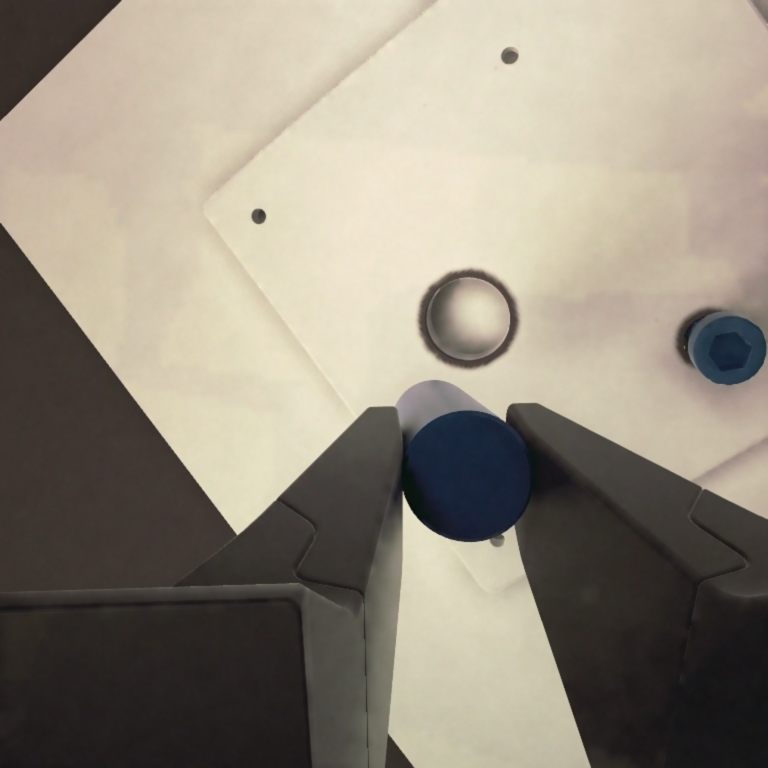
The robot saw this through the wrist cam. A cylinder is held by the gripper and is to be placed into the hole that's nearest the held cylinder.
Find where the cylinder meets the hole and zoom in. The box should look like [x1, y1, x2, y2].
[140, 210, 610, 680]
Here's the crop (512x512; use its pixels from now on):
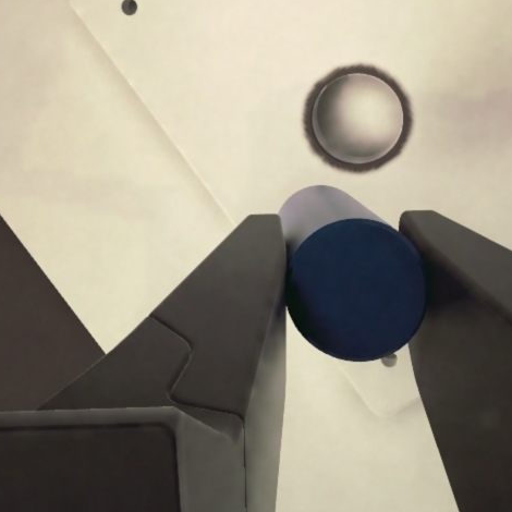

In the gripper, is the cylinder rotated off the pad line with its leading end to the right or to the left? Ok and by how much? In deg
1 degree right

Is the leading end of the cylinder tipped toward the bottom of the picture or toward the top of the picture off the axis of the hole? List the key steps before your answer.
Leading end at (321, 232)
30 mm back along its center line: (340, 262)
If it were straight, that would be at (293, 293)
The difference has a component of 31.2 px toward the top of the picture
At about 7.31 px/mm, that's 31.2 / 7.31 = 4.3 mm
Its back end leans asin(4.3 / 30) = 8° that way, so its leading end points toward the bottom of the picture
Final answer: Down

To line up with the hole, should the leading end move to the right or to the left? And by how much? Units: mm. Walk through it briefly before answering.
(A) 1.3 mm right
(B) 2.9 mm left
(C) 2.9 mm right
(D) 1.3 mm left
Leading end at (321, 232), hole at (356, 119)
Gap along the axis ≈ 32.1 mm
Pushed straight in, it lands at (340, 191)
Its miss has a component of 14.4 px to the left
Scale that way ≈ 5.02 px/mm
Offset = 14.4 / 5.02 = 2.9 mm
Final answer: C

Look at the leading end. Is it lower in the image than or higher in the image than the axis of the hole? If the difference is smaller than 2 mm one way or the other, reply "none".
Lower

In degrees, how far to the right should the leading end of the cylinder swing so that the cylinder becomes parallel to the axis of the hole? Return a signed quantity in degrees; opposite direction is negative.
12
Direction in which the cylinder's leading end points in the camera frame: [-0.02, -0.08, 1.00]
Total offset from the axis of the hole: 14.8 mm
